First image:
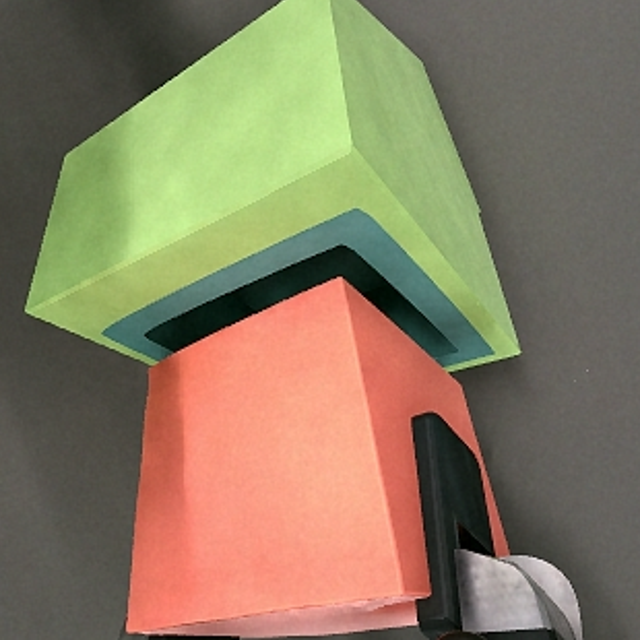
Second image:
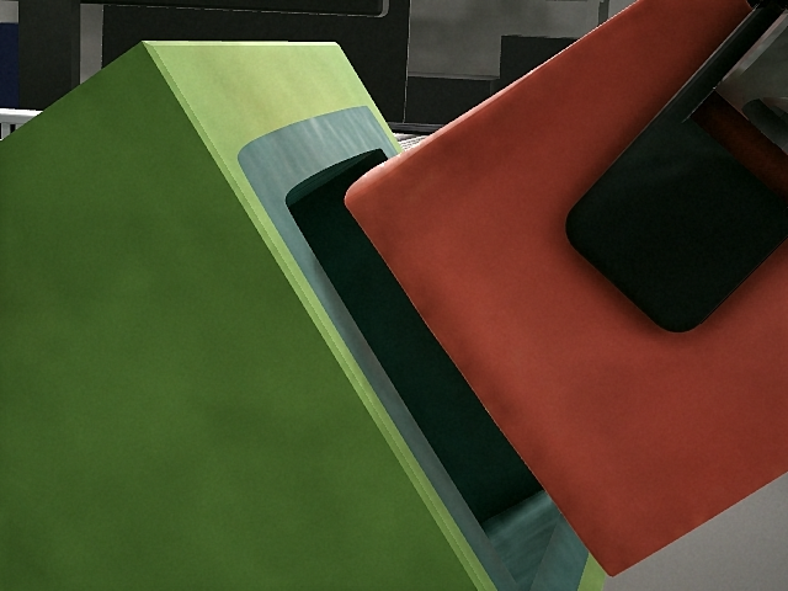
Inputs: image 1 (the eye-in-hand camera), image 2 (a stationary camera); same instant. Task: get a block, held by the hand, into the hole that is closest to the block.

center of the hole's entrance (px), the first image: (303, 342)
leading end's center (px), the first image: (305, 374)
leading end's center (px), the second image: (495, 341)
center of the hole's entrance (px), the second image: (444, 344)
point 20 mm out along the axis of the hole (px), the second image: (554, 280)
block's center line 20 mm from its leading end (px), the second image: (604, 267)
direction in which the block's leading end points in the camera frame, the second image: [-0.79, 0.56, 0.24]
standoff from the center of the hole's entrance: 7.7 mm
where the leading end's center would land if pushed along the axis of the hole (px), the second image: (453, 365)
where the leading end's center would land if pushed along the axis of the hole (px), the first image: (304, 348)
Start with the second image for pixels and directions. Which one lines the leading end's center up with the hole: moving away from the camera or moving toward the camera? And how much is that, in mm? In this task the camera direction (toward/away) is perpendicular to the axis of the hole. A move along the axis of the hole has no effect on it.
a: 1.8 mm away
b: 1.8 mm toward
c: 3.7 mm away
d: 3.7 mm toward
a
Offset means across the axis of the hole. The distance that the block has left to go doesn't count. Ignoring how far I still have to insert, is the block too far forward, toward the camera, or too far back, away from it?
It's too far forward.
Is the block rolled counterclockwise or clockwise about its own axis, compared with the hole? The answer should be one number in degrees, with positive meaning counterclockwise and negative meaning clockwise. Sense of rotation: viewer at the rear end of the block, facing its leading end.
1
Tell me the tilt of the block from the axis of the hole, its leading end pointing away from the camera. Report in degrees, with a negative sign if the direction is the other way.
-2
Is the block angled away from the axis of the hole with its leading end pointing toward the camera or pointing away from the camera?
toward
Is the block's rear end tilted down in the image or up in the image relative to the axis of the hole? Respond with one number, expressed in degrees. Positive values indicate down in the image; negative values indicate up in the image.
-4
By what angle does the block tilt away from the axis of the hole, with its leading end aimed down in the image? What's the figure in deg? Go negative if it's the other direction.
4
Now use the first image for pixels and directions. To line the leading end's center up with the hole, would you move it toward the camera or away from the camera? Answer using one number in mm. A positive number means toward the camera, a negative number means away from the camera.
4.0
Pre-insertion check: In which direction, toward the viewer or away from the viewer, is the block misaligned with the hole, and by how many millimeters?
Away from the viewer, 4.0 mm
